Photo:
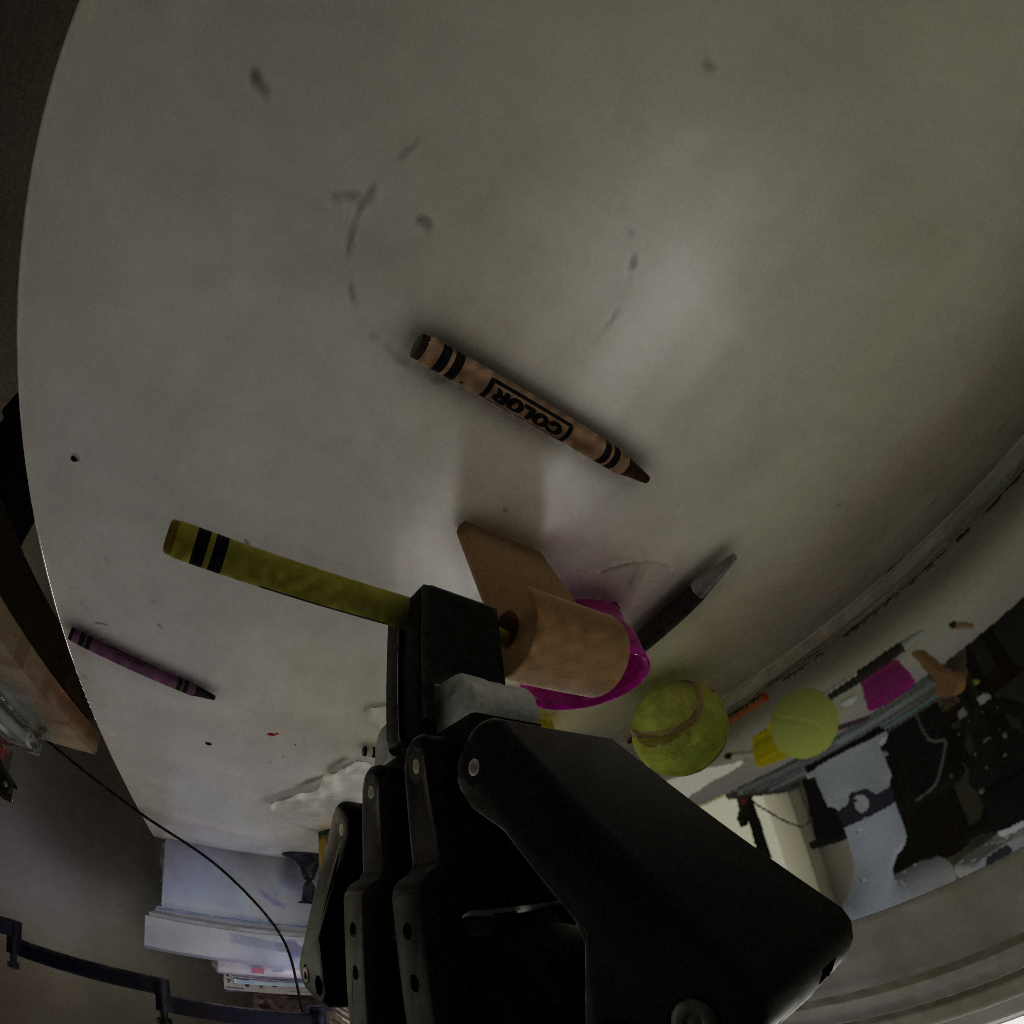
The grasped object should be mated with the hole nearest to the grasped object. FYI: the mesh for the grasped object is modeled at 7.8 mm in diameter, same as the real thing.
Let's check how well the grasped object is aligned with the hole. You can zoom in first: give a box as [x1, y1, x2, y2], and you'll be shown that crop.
[460, 590, 560, 690]
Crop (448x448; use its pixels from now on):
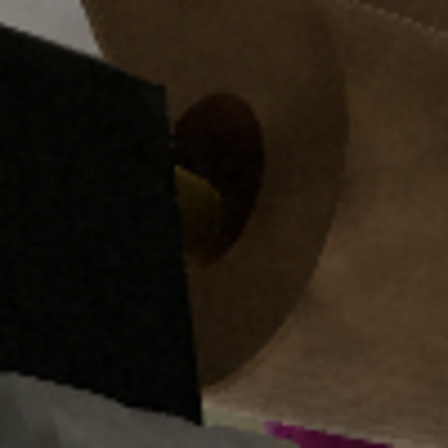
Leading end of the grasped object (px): (205, 221)
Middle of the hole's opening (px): (204, 181)
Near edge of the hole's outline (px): (258, 195)
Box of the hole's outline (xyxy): [149, 91, 263, 271]
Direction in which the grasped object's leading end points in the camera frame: [0.78, 0.33, 0.53]
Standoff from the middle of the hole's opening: 1.0 mm
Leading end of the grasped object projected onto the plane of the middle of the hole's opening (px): (218, 225)
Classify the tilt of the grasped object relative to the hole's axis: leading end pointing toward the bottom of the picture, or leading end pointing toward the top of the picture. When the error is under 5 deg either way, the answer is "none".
none
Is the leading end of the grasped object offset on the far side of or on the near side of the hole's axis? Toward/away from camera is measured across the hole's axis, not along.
Near side
